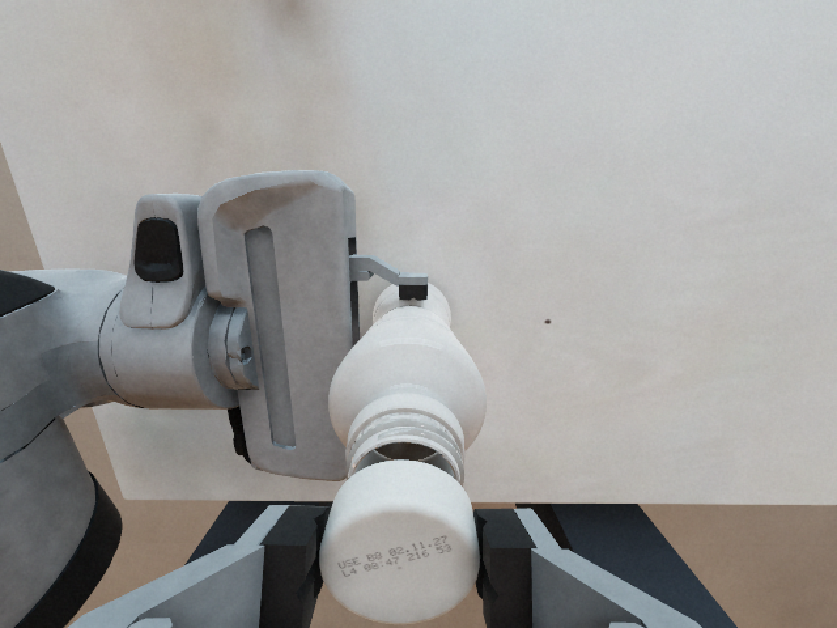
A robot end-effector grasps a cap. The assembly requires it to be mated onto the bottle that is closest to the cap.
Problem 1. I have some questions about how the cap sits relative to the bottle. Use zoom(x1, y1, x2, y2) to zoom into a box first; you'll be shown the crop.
zoom(270, 368, 530, 628)
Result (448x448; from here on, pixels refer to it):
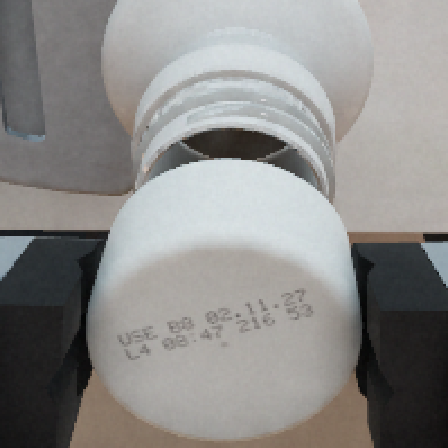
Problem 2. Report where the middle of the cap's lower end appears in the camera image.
[228, 259]
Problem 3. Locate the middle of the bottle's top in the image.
[231, 204]
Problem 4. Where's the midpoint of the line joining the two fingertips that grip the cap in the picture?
[227, 284]
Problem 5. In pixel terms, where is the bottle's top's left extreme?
[132, 200]
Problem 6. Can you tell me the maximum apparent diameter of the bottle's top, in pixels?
197
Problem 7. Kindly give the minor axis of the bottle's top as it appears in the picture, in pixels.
156
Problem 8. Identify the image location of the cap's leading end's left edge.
[107, 254]
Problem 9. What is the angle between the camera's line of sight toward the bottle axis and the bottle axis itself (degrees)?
47
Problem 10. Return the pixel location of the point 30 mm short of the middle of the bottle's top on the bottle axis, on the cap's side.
[221, 432]
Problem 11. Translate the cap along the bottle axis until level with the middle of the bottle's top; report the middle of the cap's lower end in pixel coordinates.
[230, 223]
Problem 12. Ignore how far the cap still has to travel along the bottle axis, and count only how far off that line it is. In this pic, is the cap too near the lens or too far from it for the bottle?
Too far
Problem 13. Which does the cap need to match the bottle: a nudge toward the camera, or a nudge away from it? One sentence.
It needs a nudge toward the camera.
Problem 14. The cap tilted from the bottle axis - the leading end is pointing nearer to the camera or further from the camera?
Further
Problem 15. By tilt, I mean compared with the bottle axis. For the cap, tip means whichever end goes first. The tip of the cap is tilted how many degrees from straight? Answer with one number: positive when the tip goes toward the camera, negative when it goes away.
-2°
